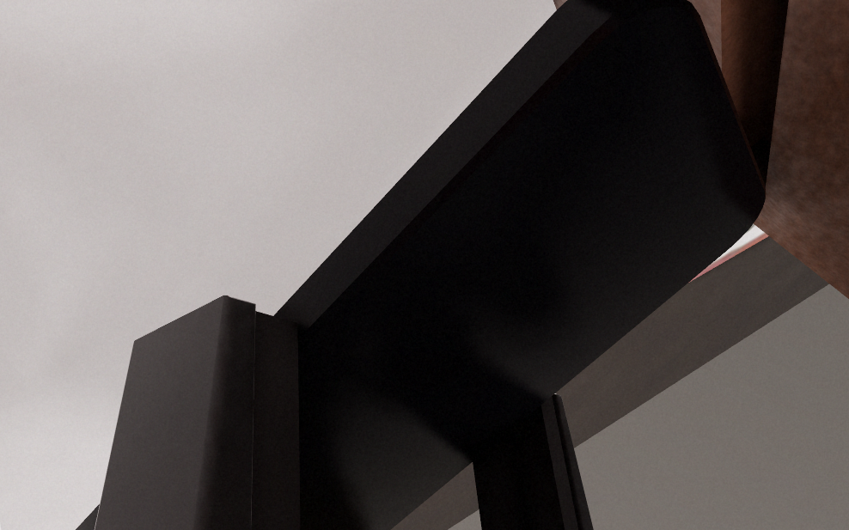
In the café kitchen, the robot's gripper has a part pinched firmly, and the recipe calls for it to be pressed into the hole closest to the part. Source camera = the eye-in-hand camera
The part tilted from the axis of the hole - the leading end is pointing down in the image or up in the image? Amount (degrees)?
Up, 2°

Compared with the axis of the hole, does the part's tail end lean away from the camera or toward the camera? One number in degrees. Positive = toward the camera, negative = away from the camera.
-9

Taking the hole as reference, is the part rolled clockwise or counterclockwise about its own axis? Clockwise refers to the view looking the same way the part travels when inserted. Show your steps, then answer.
Across its leading end, its midline runs from [703, 93] to [745, 122]
Matched to the hole, that would run from [702, 91] to [745, 123]
So it's rolled about 5° counterclockwise
Final answer: Counterclockwise

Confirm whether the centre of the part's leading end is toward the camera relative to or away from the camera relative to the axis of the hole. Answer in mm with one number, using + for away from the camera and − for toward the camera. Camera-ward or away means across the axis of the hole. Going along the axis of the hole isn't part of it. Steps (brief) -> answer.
Leading end at [723, 107], hole at [748, 84]
Gap along the axis ≈ 6.1 mm
Pushed straight in, it lands at [753, 81]
Its miss has a component of 6.0 px toward the camera
Scale that way ≈ 3.04 px/mm
Offset = 6.0 / 3.04 = 2.0 mm
Final answer: -2.0
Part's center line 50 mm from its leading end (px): [504, 307]
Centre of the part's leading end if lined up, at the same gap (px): [718, 109]
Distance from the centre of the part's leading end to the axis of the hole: 2.0 mm
